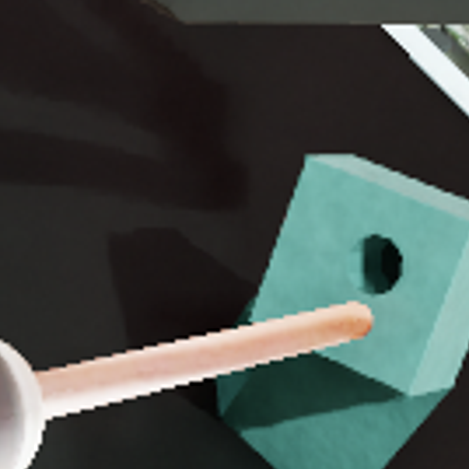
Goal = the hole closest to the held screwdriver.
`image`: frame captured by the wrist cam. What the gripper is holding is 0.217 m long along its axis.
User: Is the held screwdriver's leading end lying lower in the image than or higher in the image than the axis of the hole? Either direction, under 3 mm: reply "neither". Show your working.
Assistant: Leading end at (355, 320), hole at (374, 265)
Gap along the axis ≈ 4.9 mm
Pushed straight in, it lands at (367, 318)
Its miss has a component of 52.0 px down in the image
Scale that way ≈ 6.26 px/mm
Offset = 52.0 / 6.26 = 8.3 mm
Final answer: lower
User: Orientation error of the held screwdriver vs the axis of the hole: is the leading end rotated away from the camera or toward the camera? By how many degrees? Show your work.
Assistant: Leading end at (355, 320)
50 mm back along its center line: (209, 345)
If it were straight, that would be at (204, 343)
The difference has a component of 4.6 px toward the camera
At about 6.43 px/mm, that's 4.6 / 6.43 = 0.7 mm
Its rear end leans asin(0.7 / 50) = 1° that way, so its leading end points away from the camera
Final answer: away, 1°
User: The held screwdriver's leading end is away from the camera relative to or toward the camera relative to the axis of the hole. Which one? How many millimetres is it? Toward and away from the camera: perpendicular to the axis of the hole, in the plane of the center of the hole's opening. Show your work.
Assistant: Leading end at (355, 320), hole at (374, 265)
Gap along the axis ≈ 4.9 mm
Pushed straight in, it lands at (367, 318)
Its miss has a component of 13.7 px away from the camera
Scale that way ≈ 5.93 px/mm
Offset = 13.7 / 5.93 = 2.3 mm
Final answer: away, 2.3 mm
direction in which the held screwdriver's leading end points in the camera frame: [0.61, -0.06, 0.79]
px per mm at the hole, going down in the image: 6.3
